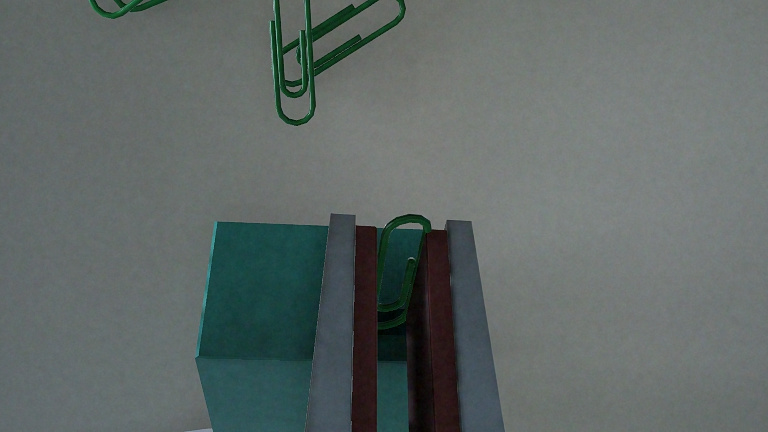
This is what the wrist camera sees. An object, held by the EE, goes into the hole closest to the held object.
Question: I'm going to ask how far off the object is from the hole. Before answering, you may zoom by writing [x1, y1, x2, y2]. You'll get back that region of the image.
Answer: [320, 210, 490, 380]
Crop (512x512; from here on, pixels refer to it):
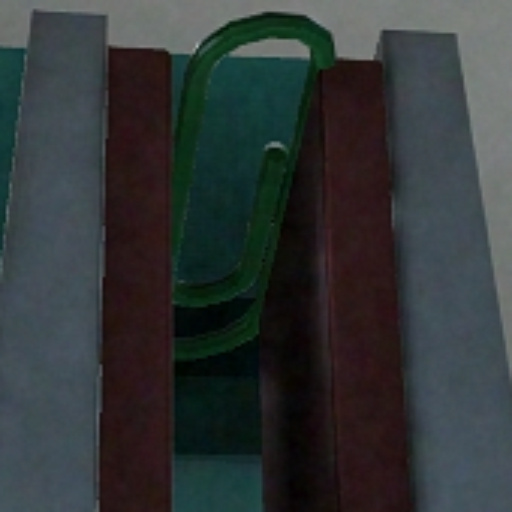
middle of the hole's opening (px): (189, 335)
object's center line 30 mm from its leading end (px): (257, 18)
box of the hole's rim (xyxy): [80, 292, 298, 379]
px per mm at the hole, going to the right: 18.1
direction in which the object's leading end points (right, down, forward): [-0.10, 0.61, 0.79]
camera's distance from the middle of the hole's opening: 13.1 cm
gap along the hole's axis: 1.1 mm
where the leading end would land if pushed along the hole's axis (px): (191, 363)
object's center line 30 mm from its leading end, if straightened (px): (250, 30)

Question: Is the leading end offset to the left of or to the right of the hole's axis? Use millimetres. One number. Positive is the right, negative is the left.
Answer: +0.4

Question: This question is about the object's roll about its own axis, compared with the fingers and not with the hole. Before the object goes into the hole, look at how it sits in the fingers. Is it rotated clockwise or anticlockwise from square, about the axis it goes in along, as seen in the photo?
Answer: It's rotated anticlockwise from square.

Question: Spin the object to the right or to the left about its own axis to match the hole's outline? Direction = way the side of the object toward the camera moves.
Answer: left

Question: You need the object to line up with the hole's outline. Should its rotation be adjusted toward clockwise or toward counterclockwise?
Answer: It should be adjusted toward clockwise.

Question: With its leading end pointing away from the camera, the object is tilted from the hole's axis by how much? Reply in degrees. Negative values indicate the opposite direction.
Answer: -1

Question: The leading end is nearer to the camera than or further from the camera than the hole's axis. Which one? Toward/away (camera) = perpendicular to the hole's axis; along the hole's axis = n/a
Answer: nearer

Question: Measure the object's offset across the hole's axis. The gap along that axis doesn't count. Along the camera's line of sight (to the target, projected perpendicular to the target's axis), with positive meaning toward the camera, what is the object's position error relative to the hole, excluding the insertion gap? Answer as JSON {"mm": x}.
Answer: {"mm": 1.7}
